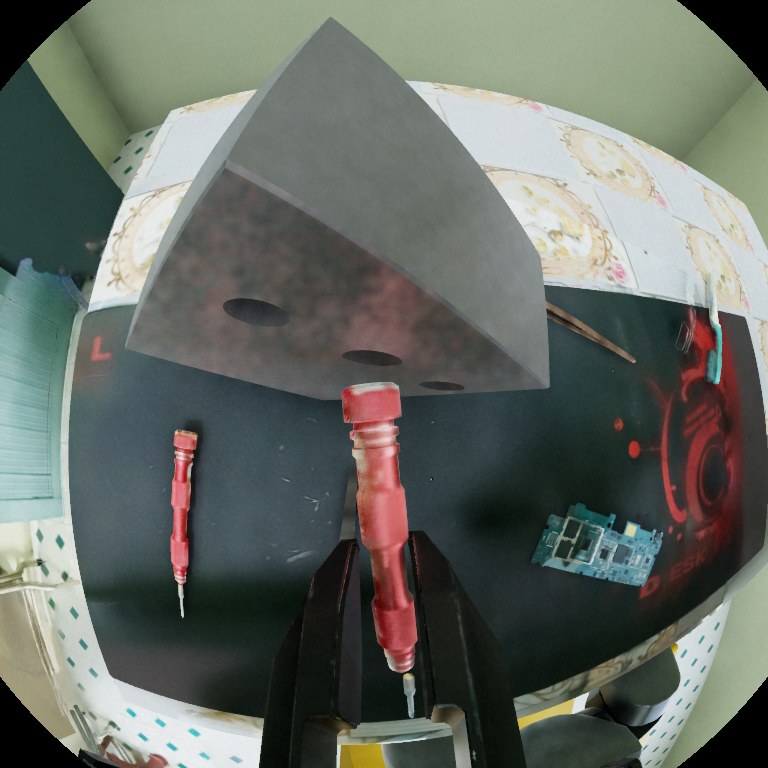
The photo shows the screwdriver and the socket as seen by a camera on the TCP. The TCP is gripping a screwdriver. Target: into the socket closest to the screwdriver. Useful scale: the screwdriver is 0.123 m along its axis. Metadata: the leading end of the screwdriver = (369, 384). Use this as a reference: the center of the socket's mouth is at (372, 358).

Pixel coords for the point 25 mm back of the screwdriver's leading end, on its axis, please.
(379, 476)
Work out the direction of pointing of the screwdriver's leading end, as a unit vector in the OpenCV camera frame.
[-0.10, -0.99, 0.09]
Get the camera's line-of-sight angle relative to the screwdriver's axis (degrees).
84
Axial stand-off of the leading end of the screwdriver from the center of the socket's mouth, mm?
8 mm
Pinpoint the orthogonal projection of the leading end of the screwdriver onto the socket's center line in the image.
(369, 384)
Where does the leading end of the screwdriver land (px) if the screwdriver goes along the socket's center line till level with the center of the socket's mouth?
(372, 358)
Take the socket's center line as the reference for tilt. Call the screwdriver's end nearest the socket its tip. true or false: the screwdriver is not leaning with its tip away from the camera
true
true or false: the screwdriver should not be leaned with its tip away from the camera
false
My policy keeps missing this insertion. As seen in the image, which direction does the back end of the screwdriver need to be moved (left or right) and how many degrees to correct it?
Left, 12 degrees
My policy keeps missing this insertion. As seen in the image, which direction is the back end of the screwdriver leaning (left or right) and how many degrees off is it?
Right, 12 degrees
